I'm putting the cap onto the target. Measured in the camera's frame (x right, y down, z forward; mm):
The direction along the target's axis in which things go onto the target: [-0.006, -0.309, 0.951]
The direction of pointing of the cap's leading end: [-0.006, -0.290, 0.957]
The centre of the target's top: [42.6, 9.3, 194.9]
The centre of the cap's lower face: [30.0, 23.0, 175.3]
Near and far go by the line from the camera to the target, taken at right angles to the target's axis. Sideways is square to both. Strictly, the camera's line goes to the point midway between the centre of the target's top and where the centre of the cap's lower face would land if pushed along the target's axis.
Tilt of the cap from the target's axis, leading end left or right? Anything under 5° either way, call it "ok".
ok

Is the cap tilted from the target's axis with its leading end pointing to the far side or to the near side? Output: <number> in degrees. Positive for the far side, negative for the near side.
1

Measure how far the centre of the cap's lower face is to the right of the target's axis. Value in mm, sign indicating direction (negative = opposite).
-14.5
